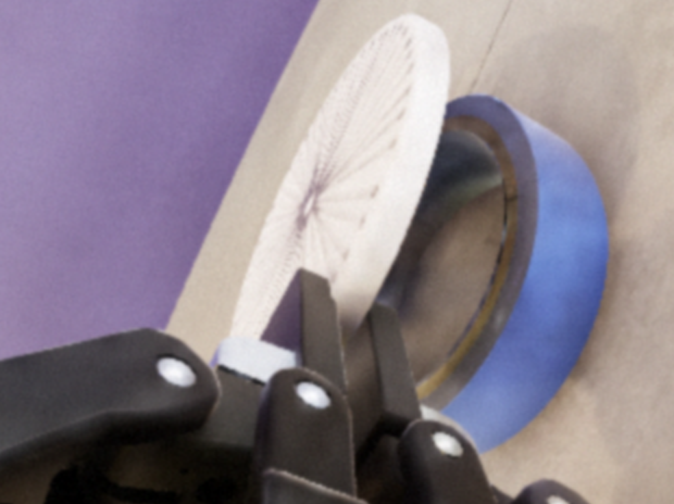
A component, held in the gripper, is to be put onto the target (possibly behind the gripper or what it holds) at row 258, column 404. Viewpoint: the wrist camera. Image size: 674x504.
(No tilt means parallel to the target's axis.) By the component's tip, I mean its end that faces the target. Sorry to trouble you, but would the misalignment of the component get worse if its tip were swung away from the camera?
No
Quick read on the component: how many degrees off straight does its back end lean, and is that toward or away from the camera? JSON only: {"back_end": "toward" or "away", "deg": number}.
{"back_end": "away", "deg": 10}
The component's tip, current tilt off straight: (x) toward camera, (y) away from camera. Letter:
x
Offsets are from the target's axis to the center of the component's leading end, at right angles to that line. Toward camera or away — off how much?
1.8 mm toward the camera.
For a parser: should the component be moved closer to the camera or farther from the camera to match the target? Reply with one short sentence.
It should be moved farther from the camera.
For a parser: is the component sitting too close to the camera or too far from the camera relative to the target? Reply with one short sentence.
It is too close to the camera.
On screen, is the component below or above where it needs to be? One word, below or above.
above
